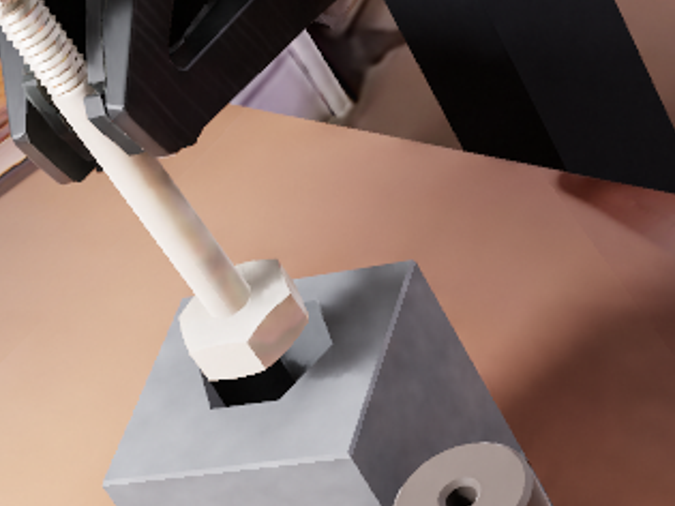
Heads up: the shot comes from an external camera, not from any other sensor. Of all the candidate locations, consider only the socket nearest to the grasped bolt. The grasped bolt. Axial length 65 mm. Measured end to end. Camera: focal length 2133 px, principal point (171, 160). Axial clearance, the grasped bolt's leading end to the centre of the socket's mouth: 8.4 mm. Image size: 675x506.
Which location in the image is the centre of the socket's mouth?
(264, 353)

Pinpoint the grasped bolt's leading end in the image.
(255, 336)

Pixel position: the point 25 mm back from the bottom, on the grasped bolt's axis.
(154, 196)

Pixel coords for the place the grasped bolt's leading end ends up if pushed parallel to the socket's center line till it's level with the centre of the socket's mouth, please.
(284, 381)

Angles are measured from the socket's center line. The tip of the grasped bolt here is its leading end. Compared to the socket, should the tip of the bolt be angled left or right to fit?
Left.

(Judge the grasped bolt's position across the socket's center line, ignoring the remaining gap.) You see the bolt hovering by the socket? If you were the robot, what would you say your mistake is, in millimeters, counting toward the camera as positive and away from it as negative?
+7.7 mm

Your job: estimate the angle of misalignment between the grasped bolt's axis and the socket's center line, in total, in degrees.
3
